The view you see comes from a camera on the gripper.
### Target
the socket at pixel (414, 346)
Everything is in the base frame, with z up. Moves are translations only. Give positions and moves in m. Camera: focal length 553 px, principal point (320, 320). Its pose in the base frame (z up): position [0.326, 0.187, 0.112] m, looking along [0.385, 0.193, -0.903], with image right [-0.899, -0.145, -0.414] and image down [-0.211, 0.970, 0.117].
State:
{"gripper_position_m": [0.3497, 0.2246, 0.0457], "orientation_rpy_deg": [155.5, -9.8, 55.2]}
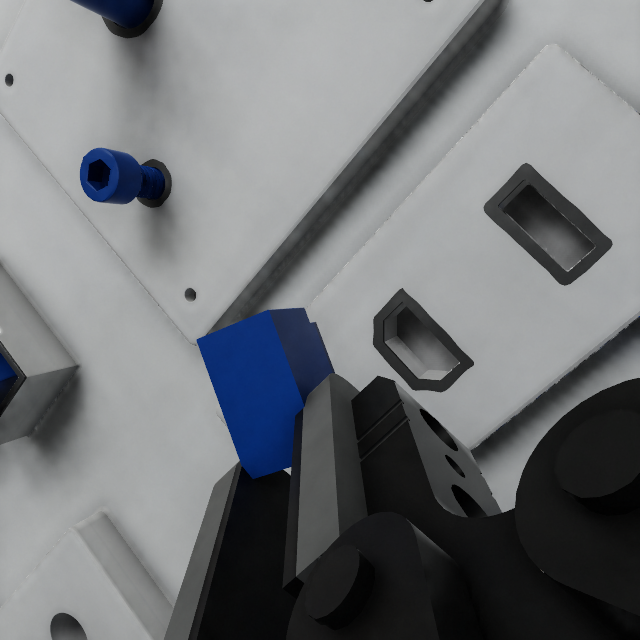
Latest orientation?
[155.5, -9.8, 55.2]
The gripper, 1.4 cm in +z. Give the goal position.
[0.3497, 0.2246, 0.0597]
